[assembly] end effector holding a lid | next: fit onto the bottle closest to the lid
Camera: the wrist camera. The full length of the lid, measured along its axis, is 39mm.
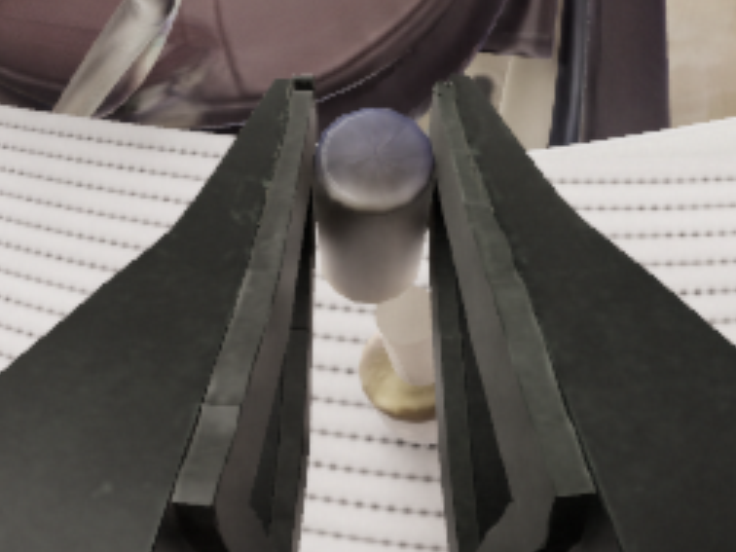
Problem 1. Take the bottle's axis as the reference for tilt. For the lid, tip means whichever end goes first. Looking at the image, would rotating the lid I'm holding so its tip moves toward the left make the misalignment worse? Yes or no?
Yes
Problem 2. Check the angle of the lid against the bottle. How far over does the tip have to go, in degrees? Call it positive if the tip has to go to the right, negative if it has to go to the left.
+6.3°
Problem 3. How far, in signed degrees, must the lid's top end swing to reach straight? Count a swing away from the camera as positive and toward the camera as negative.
+7.1°
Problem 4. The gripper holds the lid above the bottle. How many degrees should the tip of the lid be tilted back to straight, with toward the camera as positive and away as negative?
+7.1°
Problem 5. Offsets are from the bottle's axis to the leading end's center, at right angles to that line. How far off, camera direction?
1.6 mm too far from the camera.
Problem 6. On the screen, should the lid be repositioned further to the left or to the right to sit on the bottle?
It should be repositioned further to the right.
